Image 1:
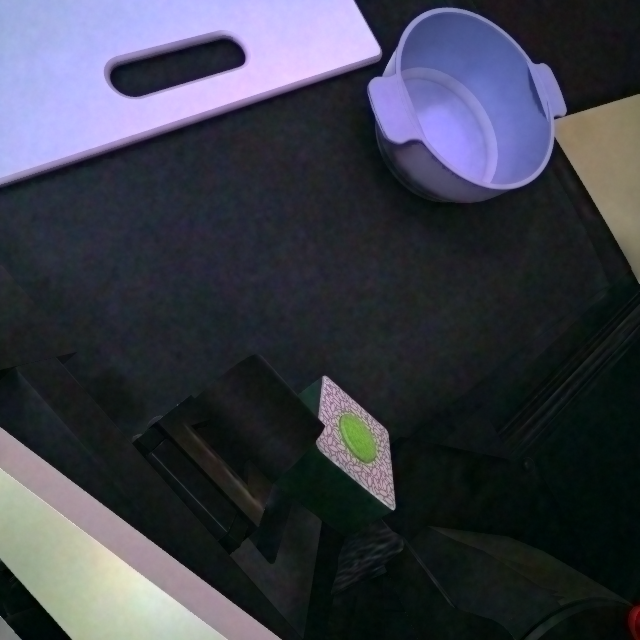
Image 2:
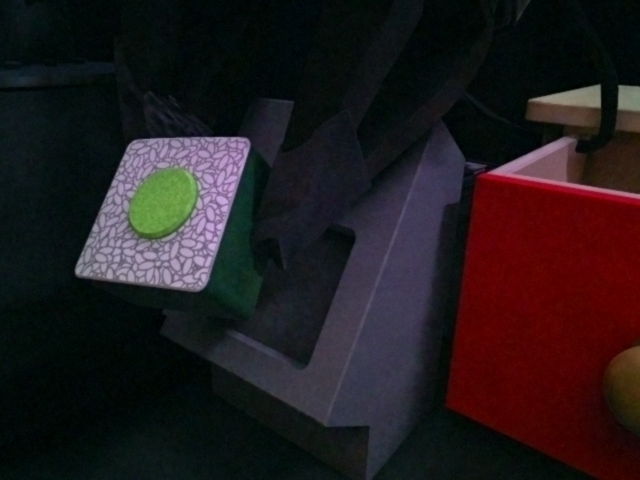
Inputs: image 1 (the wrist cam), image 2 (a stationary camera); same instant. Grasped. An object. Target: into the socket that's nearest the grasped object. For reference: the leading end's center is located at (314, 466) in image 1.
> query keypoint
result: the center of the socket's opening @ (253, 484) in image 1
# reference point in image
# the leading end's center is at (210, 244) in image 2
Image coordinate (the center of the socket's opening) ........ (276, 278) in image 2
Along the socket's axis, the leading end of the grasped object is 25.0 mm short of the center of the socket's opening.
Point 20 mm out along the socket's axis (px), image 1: (295, 459)
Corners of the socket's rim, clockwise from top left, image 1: (237, 418), (295, 492), (273, 569), (197, 474)
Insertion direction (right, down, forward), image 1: [-0.80, 0.56, 0.21]
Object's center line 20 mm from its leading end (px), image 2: (164, 208)
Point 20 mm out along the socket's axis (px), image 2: (234, 261)
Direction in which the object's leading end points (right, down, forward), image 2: [0.35, 0.42, 0.84]
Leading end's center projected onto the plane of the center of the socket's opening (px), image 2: (266, 267)
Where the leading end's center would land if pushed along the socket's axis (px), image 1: (260, 498)
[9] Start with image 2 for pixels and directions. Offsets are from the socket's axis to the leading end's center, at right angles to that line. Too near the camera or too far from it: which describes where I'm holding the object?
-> Too far from it.
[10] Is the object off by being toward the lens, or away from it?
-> Away from the lens, 5.4 mm.
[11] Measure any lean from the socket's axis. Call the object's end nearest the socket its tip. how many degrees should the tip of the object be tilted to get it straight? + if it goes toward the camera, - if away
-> +6°
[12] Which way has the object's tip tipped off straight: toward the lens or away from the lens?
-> Away from the lens, by 6°.
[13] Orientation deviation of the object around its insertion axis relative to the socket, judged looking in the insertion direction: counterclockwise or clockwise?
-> counterclockwise
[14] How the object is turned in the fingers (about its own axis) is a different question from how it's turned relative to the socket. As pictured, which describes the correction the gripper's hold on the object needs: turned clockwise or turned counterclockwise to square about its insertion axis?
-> It needs to be turned clockwise.
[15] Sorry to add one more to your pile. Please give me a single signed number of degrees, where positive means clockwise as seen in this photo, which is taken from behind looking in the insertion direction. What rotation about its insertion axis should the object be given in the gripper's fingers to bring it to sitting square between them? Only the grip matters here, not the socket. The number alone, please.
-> 16
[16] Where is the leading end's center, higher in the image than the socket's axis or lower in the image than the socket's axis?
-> Higher
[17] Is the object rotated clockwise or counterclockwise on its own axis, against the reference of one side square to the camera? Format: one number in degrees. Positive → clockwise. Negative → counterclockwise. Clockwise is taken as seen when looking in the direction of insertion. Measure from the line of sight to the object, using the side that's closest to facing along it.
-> -27
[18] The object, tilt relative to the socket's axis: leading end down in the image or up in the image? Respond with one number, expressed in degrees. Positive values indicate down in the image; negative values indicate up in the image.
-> 10
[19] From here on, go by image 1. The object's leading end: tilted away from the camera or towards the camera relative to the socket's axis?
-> Away
